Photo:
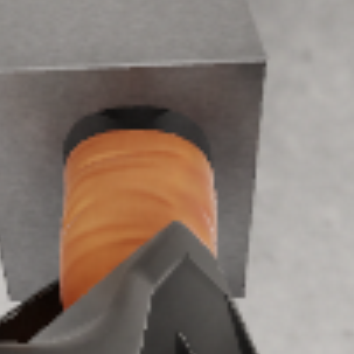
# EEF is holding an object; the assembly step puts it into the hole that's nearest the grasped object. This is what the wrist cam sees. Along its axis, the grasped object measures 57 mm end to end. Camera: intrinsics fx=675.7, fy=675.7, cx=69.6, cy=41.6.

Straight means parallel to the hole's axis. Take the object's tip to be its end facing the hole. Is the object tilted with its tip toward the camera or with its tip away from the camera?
It's tilted 4° with its tip away from the camera.
